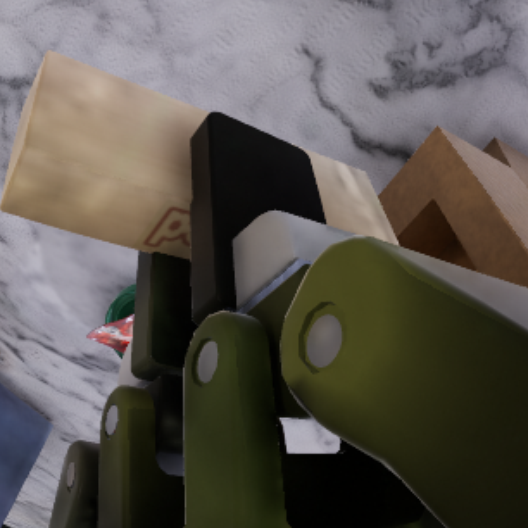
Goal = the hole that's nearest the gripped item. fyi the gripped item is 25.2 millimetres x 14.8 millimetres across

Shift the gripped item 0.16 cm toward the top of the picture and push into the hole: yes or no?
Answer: No. That move goes the wrong way. Swing the gripped item's tail end 3° toward the top of the picture and 4° away from the viewer, pivoting on its leading end. Twist it 5° anticlockwise, as seen from its tail end. Shift the gripped item 0.16 cm toward the bottom of the picture. Then guide it straight in.
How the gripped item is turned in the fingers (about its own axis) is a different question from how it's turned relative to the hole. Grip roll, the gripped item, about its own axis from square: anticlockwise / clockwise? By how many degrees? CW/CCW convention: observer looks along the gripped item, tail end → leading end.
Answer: Anticlockwise, 3°
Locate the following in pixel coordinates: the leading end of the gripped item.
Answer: (363, 232)
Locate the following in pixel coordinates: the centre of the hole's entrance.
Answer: (431, 261)
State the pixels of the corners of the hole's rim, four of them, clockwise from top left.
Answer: (433, 197), (482, 279), (427, 329), (388, 245)
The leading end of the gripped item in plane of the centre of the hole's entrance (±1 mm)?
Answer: No
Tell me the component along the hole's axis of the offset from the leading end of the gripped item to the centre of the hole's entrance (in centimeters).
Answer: 2.64 cm
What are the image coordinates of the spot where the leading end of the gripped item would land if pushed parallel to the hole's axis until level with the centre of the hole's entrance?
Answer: (437, 256)
